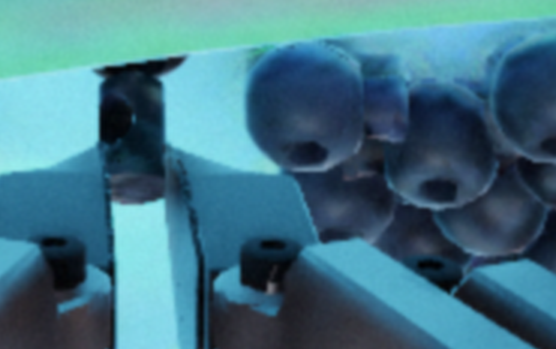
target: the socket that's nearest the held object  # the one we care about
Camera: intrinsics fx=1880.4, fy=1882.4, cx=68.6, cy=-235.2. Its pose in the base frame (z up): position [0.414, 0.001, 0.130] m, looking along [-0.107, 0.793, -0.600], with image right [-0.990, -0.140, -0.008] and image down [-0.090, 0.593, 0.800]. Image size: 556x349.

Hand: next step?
It's lined up and straight, so slide it straight in.

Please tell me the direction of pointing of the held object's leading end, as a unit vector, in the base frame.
[0.01, -0.01, -1.00]

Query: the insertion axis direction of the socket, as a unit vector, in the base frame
[0.00, 0.00, -1.00]

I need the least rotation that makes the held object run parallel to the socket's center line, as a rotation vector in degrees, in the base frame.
[0, 1, 0]
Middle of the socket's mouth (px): (132, 60)
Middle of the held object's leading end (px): (130, 72)
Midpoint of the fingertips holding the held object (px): (131, 157)
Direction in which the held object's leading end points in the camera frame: [0.00, -0.80, 0.59]
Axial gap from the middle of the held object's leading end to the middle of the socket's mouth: 2 mm
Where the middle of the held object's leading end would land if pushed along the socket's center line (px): (130, 61)
